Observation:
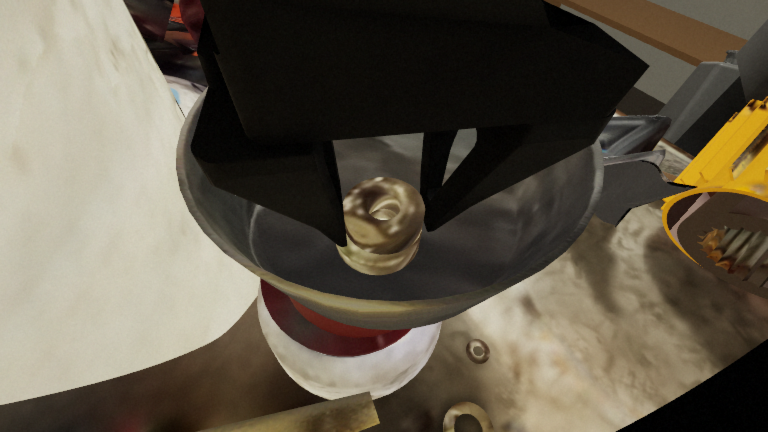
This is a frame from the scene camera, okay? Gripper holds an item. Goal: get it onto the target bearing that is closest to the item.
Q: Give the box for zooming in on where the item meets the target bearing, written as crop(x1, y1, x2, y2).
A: crop(320, 110, 490, 280)
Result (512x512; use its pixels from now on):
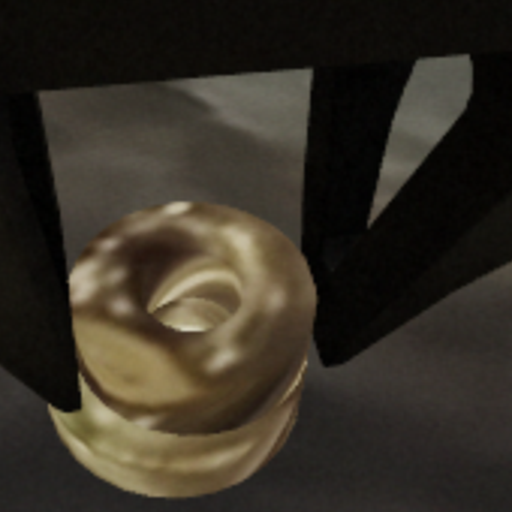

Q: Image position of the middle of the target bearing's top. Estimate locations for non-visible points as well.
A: (174, 346)

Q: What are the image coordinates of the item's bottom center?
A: (190, 334)

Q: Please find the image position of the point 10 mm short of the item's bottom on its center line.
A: (192, 290)

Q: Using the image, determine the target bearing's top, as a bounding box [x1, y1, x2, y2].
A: [40, 245, 307, 465]

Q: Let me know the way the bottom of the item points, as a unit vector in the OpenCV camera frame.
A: [-0.02, 0.62, 0.78]

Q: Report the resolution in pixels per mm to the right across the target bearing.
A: 6.7

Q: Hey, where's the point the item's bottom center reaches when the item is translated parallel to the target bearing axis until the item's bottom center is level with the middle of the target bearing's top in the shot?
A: (190, 357)

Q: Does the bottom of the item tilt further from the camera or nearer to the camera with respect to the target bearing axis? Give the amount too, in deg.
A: nearer, 2°

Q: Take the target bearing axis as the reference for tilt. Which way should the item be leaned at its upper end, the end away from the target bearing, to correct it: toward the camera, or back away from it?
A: Toward the camera

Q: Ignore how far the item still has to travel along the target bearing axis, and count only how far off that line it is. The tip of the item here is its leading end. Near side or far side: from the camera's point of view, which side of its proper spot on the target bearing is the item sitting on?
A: Near side

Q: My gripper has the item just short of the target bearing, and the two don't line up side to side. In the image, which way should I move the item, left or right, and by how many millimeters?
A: Left, 2.4 mm

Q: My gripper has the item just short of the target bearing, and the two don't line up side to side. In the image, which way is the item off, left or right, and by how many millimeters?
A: Right, 2.4 mm
